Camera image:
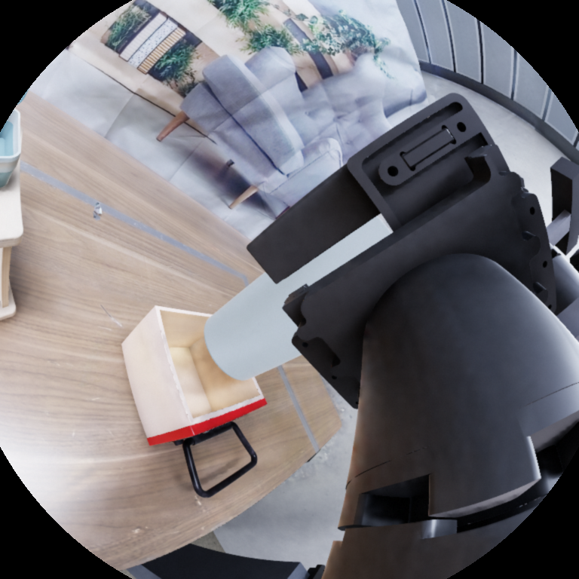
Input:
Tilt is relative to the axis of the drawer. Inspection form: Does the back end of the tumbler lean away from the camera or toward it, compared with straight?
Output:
The back end leans 3° away from the camera.
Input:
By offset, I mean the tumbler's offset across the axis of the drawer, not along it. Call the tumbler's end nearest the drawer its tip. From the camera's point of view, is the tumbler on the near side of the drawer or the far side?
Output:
The far side.
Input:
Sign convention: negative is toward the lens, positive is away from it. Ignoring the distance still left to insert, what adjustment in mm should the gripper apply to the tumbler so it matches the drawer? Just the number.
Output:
-5
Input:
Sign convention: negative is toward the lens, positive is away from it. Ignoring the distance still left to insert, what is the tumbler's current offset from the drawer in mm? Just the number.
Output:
5
